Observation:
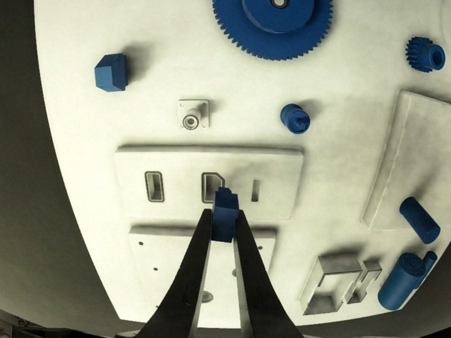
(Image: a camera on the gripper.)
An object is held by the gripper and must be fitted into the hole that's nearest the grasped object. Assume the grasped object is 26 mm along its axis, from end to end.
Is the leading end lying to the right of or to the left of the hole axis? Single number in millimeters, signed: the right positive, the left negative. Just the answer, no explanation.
+6.2
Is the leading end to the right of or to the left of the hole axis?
right
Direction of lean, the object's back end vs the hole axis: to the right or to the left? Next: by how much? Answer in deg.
0°
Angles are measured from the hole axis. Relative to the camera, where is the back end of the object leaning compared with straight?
Toward the camera
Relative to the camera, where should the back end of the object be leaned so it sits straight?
Away from the camera
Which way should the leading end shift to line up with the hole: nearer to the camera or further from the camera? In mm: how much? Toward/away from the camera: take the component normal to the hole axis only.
nearer, 1.4 mm
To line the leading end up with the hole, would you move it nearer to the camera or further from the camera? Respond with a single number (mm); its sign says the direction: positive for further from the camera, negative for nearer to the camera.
-1.4
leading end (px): (223, 199)
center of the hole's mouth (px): (213, 188)
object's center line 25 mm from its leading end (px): (223, 224)
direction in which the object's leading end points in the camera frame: [0.05, -0.46, 0.89]
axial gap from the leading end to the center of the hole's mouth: 10.2 mm
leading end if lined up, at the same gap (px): (212, 197)
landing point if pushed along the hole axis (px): (223, 190)
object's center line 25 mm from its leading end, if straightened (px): (223, 227)
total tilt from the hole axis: 4°
